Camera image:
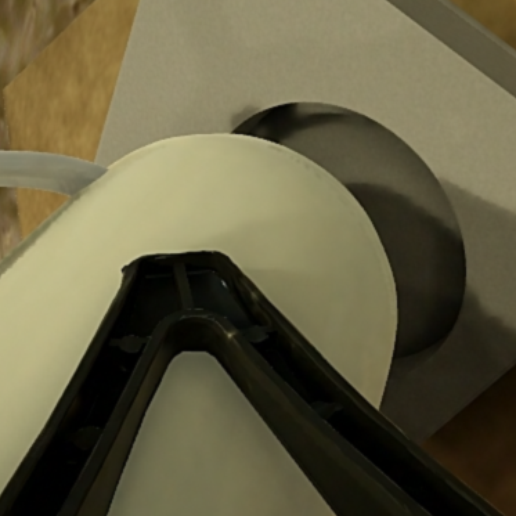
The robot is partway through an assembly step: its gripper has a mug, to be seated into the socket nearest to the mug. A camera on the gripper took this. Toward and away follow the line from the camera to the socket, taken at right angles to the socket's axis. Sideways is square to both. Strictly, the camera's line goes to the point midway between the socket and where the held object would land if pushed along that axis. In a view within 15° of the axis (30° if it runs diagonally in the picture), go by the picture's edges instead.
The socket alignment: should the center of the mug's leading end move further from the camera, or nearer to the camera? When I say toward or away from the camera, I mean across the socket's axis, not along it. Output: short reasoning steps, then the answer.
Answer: Leading end at (256, 252), socket at (318, 255)
Gap along the axis ≈ 14.5 mm
Pushed straight in, it lands at (287, 231)
Its miss has a component of 11.3 px further from the camera
Scale that way ≈ 3.08 px/mm
Offset = 11.3 / 3.08 = 3.7 mm
Answer: nearer
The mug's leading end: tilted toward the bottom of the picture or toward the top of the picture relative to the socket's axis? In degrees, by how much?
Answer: 17 deg up
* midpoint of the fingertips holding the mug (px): (182, 420)
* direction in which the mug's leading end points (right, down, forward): [0.37, -0.68, 0.64]
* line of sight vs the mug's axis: 47 deg
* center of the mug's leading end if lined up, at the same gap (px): (288, 278)
